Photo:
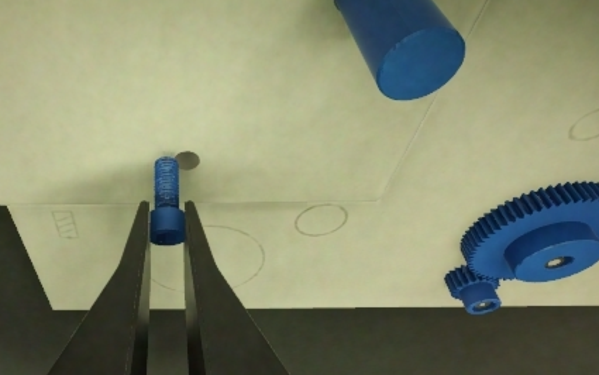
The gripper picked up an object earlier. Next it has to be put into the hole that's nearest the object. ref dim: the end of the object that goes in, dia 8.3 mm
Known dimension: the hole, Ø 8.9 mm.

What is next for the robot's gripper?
Tilt the object's back end 11° toward the viewer, pivoting on its leading end. Move the object 7 mm to the right and 1 mm away from the viewer. Then slide it straight in.
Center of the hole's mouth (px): [186, 161]
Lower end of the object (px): [166, 163]
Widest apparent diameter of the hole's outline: 26 px
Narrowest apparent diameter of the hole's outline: 19 px
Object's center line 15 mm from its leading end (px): [167, 201]
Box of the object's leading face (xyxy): [154, 156, 178, 170]
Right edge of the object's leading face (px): [178, 163]
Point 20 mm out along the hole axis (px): [188, 204]
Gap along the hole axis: 2 mm
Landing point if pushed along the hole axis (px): [166, 159]
